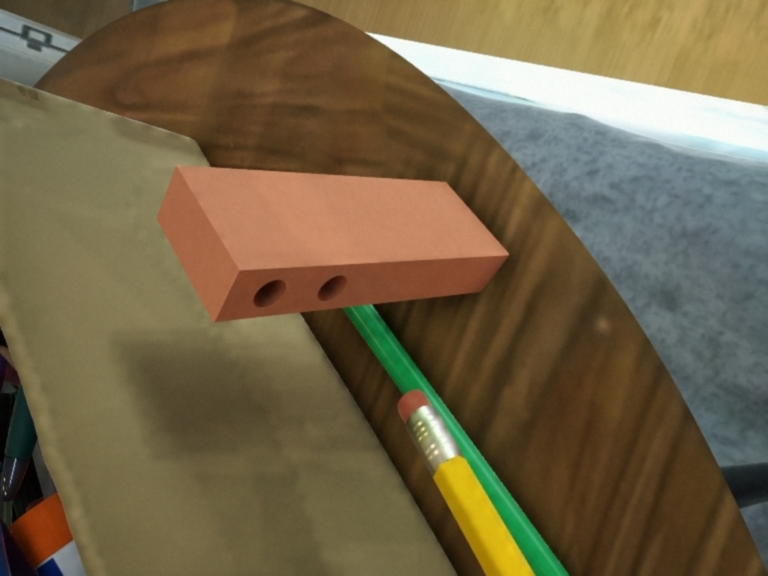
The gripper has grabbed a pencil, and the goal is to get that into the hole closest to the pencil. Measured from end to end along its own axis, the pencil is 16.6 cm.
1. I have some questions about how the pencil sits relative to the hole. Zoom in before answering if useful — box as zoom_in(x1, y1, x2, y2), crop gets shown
zoom_in(210, 220, 500, 510)
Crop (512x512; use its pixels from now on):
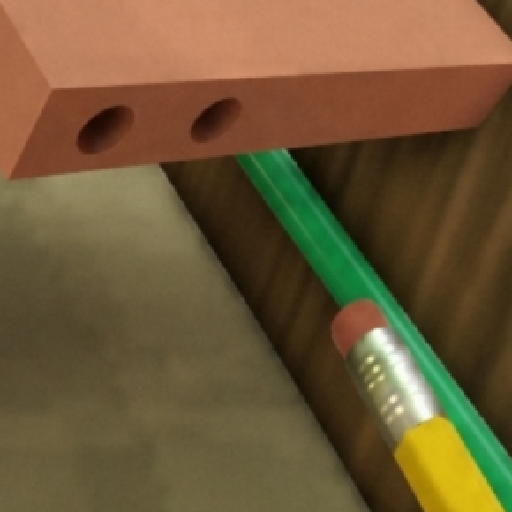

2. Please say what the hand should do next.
Swing the pencil's rear end 3.6° right and 14.9° to the far side, pivoting on its leading end. Then guide it straight in.
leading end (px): (351, 315)
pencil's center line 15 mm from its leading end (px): (408, 413)
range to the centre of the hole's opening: 15.9 cm
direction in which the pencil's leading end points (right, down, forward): [-0.39, -0.61, 0.68]
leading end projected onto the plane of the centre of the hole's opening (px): (217, 118)
